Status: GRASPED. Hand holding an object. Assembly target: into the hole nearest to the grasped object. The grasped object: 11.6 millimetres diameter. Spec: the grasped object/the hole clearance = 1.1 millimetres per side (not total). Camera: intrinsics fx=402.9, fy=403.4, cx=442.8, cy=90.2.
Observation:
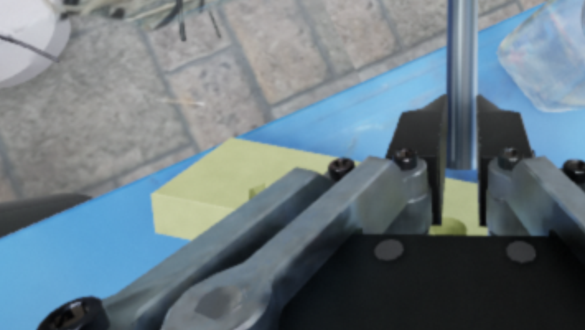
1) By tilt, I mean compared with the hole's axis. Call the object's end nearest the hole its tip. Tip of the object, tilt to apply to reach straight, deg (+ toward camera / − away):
-22°
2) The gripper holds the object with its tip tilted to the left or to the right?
The tip is tilted to the right.
